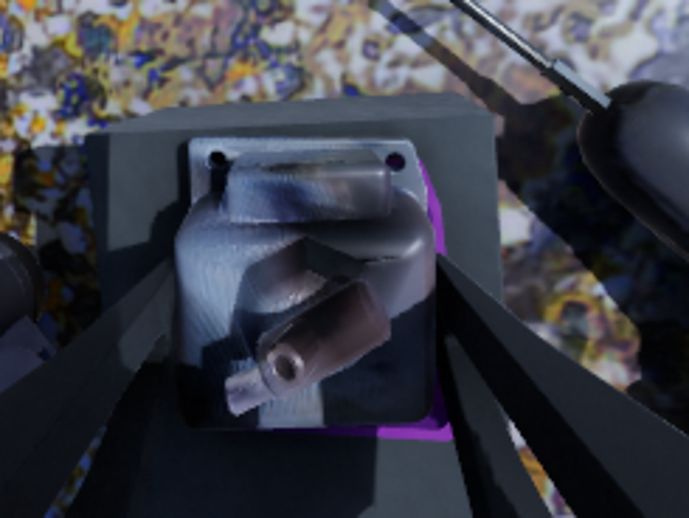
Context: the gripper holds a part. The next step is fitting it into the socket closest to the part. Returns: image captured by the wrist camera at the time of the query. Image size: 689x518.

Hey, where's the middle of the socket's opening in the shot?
[327, 300]
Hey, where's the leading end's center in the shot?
[309, 268]
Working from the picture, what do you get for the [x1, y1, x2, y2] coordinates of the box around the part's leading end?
[190, 134, 430, 398]
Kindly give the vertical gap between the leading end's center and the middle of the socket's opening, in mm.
5.8 mm
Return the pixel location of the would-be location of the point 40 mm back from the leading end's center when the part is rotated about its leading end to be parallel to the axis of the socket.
[275, 398]
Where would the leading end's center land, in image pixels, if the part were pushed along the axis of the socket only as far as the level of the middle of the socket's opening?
[312, 257]
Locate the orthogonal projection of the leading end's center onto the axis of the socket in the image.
[325, 314]
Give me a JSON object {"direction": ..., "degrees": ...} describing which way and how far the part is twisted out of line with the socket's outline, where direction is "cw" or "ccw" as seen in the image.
{"direction": "cw", "degrees": 5}
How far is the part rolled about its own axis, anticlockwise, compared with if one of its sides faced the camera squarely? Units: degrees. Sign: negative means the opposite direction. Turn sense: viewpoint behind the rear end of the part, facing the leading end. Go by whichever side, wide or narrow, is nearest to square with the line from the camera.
-2
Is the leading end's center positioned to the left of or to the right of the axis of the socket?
left
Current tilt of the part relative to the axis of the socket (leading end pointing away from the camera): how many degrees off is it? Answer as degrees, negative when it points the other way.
2
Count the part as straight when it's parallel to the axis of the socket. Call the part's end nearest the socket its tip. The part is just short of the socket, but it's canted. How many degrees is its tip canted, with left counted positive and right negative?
+8°
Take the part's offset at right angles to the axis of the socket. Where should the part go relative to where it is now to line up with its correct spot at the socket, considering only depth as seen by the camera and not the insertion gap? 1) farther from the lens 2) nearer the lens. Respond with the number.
1
